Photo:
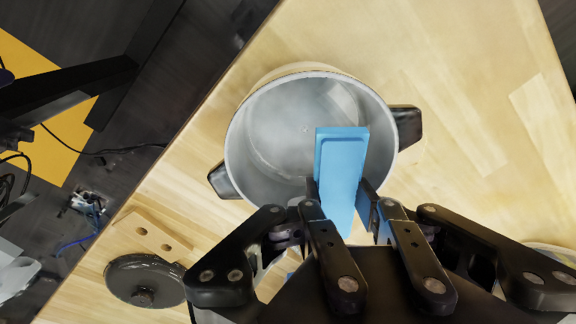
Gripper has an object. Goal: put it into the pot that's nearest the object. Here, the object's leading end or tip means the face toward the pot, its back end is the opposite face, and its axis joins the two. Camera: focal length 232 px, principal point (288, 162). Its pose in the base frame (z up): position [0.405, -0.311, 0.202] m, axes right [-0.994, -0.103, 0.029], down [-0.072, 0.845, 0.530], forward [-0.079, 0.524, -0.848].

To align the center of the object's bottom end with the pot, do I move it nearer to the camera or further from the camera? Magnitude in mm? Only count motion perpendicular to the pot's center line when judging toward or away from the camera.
Nearer, 21.5 mm
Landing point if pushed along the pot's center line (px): (332, 181)
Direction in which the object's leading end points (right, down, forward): [0.02, -0.56, 0.83]
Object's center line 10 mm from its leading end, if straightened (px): (336, 194)
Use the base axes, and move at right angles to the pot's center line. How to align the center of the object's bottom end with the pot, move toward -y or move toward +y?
-y
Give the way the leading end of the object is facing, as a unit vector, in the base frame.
[-0.05, -0.05, -1.00]
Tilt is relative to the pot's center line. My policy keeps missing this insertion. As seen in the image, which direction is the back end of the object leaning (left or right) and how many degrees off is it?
Left, 4 degrees
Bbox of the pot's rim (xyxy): [227, 77, 394, 220]
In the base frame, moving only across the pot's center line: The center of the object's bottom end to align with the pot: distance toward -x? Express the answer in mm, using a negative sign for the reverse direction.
-19.0
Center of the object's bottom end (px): (334, 185)
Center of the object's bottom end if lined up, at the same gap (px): (312, 166)
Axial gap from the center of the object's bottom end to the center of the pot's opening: 4.9 mm
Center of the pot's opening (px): (311, 162)
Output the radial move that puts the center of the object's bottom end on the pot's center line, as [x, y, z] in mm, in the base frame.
[19.0, -15.3, 0.0]
